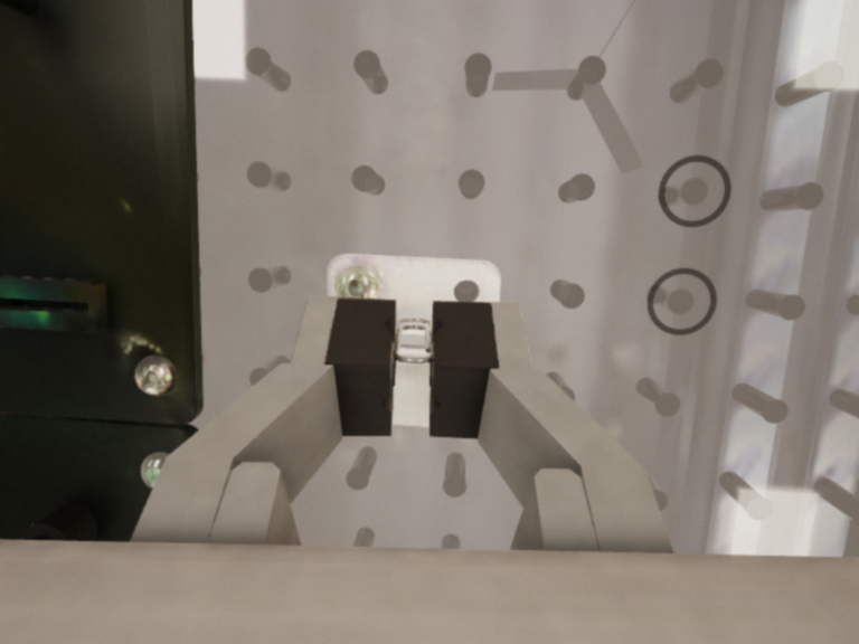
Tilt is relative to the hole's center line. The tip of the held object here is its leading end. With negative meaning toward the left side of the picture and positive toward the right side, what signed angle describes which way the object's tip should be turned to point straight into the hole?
+4.8°
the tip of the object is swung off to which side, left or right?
left
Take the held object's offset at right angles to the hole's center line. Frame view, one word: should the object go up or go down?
down
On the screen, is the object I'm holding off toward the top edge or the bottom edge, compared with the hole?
top
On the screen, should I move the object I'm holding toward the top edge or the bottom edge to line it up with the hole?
bottom
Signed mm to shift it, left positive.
2.1 mm
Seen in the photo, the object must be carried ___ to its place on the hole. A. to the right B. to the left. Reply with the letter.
B
